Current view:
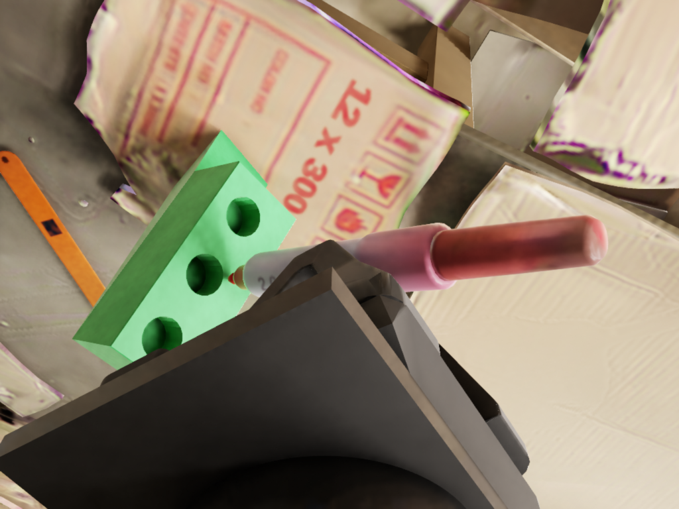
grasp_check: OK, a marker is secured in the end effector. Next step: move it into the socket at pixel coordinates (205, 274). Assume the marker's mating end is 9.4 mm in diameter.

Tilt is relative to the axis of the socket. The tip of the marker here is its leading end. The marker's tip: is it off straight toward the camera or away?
Toward, by 4°.
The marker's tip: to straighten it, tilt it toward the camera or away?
Away, by 4°.
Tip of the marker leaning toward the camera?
Yes
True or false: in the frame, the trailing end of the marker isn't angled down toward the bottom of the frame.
True
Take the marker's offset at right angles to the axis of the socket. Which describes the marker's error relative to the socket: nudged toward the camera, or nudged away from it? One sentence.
It's nudged away from the camera.
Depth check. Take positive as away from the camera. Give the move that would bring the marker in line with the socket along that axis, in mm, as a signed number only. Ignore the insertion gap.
-10
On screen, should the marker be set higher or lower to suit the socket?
higher
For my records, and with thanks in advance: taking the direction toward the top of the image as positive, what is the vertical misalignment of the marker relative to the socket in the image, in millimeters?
-2 mm
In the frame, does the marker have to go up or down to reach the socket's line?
It has to go up in the frame.
